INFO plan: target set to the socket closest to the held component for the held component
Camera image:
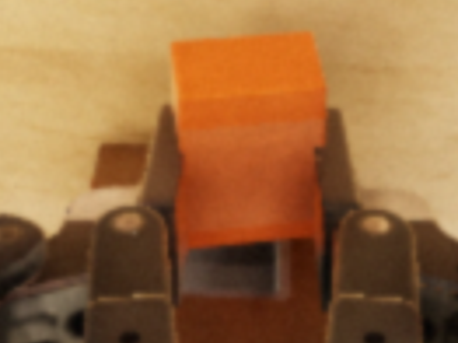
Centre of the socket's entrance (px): (204, 249)
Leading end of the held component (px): (249, 209)
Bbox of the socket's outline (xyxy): [119, 209, 284, 294]
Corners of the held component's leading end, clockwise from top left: (177, 182), (308, 171), (326, 238), (183, 251)
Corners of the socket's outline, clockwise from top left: (132, 209), (279, 216), (284, 294), (119, 285)
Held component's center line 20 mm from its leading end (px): (249, 134)
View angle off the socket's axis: 49°
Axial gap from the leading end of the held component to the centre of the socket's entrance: 7.1 mm
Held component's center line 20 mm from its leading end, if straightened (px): (255, 127)
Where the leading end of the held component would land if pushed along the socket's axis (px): (247, 237)

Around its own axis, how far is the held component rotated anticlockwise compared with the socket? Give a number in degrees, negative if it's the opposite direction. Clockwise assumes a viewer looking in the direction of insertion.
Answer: 7

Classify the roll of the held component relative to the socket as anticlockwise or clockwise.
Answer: Anticlockwise

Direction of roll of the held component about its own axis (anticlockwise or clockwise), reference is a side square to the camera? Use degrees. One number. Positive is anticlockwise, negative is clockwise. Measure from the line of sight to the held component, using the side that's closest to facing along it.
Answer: 8

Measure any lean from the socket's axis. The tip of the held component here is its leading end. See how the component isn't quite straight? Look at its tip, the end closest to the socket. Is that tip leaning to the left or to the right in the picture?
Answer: Right

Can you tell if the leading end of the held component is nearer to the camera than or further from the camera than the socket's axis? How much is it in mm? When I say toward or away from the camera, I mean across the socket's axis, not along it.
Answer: 4.5 mm further

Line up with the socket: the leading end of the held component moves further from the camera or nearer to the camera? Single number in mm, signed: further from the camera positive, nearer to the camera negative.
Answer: -4.5

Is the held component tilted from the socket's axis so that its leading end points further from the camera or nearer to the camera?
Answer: Further

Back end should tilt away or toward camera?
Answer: away

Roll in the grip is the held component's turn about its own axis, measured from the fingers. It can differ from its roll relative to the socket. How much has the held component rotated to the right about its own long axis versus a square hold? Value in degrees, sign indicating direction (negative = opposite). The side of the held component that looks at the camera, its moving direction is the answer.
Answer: 8
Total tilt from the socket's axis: 7°
